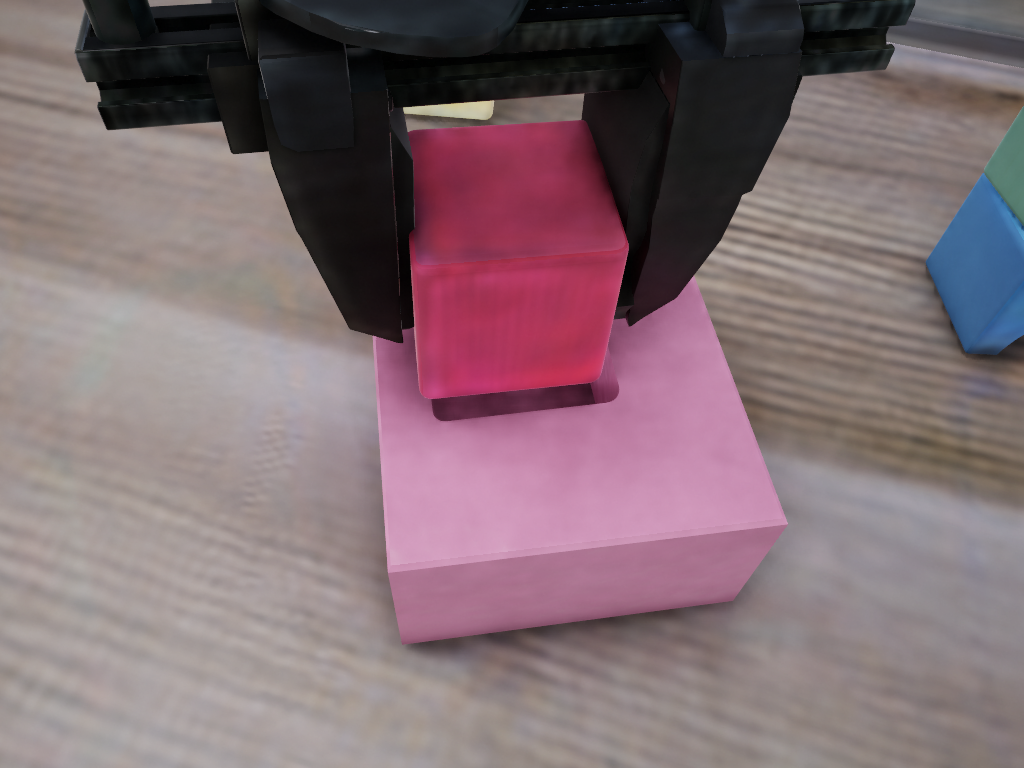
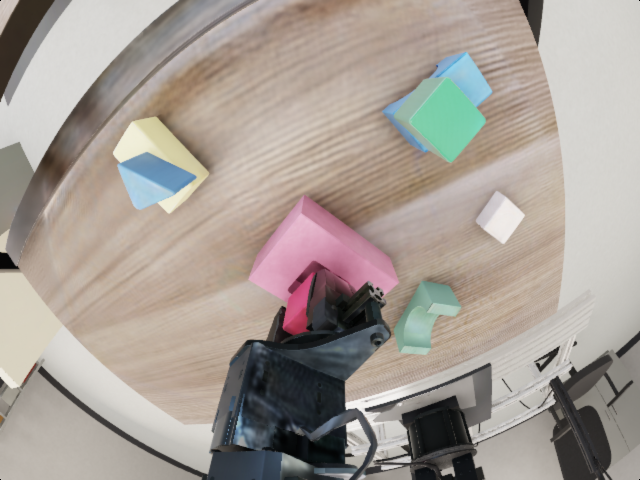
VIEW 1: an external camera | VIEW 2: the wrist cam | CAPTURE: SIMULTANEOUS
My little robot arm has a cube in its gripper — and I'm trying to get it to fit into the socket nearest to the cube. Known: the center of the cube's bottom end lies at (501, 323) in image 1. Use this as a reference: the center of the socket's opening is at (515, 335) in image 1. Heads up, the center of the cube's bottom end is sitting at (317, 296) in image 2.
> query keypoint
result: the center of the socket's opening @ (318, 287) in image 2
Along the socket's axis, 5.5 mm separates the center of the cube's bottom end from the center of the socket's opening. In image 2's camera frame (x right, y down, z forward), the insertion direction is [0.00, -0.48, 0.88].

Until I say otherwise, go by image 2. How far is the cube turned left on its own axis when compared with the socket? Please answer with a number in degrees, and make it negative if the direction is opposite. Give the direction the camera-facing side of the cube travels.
-1
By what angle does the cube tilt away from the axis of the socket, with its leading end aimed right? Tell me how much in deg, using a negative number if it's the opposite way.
1
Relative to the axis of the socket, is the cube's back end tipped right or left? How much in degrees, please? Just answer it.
Left, 1°
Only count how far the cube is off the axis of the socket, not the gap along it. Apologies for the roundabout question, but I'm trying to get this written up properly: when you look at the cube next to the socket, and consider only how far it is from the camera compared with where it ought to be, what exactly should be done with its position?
Move it closer to the camera
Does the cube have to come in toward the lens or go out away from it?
in
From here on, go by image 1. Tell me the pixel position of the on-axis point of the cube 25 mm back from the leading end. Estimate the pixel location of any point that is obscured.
(506, 209)
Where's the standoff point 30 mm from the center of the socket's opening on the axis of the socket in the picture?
(525, 207)
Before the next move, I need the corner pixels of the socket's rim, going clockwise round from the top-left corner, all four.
(417, 274), (584, 261), (623, 403), (433, 422)
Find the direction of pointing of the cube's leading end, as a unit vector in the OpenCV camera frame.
[-0.04, 0.60, 0.80]
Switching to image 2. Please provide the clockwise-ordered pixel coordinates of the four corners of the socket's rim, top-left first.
(313, 259), (353, 285), (323, 312), (285, 290)
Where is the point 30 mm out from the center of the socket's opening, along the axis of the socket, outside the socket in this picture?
(318, 319)
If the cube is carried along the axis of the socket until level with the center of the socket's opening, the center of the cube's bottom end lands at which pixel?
(317, 291)
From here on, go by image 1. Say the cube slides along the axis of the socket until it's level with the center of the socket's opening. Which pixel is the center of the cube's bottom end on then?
(500, 343)
